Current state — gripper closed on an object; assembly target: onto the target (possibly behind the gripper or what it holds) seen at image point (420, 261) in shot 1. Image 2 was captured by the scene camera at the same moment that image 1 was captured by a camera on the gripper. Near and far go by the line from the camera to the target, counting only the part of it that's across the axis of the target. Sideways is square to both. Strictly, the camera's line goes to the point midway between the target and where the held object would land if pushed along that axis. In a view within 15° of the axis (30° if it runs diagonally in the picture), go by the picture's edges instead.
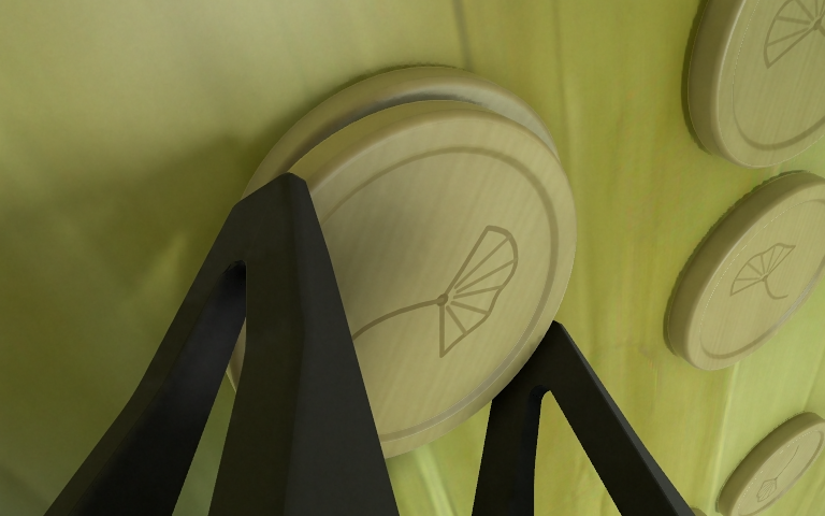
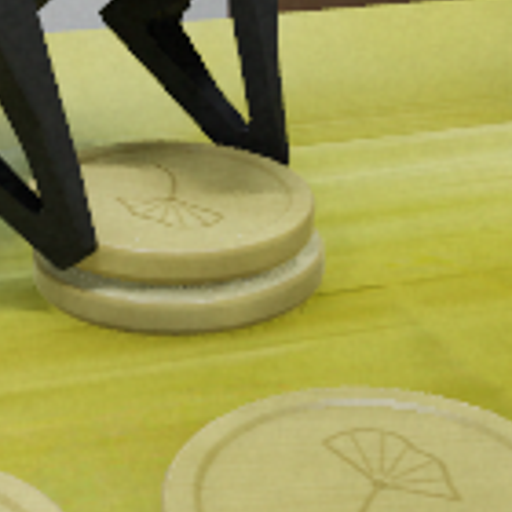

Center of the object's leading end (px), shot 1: (405, 285)
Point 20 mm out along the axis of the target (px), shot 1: (472, 316)
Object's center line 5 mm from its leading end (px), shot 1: (418, 297)
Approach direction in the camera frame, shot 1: [-0.48, -0.50, 0.72]
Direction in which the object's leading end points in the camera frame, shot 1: [-0.51, -0.45, 0.73]
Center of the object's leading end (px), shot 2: (169, 221)
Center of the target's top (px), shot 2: (178, 240)
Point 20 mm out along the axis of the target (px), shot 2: (176, 168)
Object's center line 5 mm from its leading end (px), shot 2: (170, 204)
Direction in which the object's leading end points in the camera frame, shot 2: [-0.03, 0.96, 0.28]
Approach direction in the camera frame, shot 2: [0.02, 0.97, 0.24]
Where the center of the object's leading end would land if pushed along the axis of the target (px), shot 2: (169, 232)
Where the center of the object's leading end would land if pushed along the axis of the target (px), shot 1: (398, 277)

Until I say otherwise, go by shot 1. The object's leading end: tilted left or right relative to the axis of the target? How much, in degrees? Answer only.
4° left

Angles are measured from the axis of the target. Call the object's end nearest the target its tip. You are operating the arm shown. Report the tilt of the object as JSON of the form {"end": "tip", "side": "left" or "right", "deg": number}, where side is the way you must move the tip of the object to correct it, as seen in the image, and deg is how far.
{"end": "tip", "side": "right", "deg": 4}

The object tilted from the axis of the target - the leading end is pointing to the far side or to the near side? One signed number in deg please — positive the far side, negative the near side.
1

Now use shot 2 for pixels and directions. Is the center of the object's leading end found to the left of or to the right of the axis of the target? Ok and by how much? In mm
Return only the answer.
2.2 mm left
